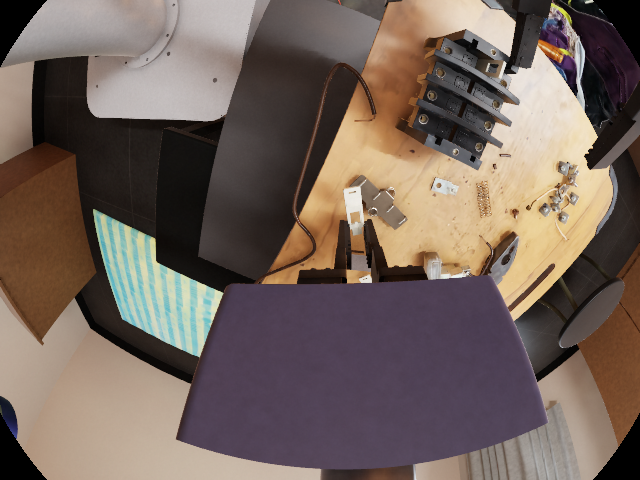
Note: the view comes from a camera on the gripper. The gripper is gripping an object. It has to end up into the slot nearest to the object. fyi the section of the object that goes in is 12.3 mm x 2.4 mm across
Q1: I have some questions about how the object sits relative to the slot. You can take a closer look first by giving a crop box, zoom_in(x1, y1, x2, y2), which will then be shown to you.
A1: zoom_in(290, 160, 400, 270)
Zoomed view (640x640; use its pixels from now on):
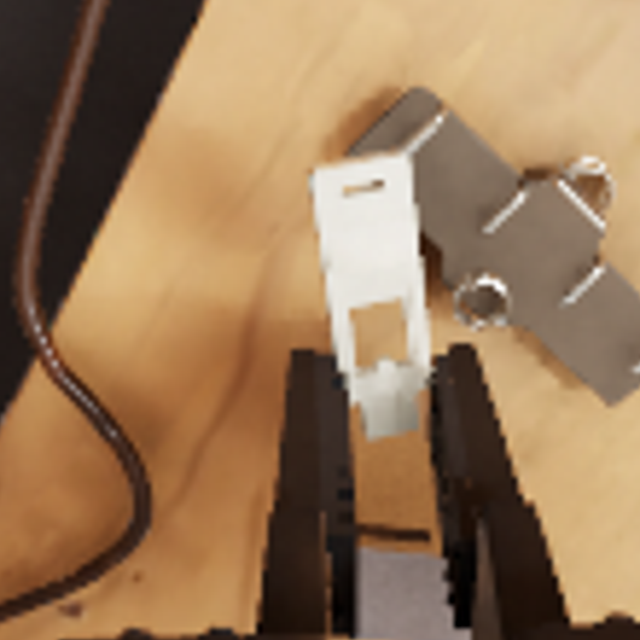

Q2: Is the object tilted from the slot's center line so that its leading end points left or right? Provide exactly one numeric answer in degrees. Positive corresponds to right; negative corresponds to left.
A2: 13

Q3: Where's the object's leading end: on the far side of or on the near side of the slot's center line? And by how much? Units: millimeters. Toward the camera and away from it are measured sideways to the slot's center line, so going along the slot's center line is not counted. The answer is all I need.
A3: Far side, 5 mm

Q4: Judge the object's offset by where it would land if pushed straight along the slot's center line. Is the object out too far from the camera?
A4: Yes

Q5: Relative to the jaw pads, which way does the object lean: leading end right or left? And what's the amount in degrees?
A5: Right, 6°

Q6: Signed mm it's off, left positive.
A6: 1 mm

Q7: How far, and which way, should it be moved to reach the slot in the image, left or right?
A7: 1 mm right
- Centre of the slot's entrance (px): [383, 532]
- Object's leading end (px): [391, 431]
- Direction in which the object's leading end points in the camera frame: [0.18, 0.82, 0.54]
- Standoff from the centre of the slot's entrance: 13 mm
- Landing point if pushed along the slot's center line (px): [378, 509]
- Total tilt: 14°
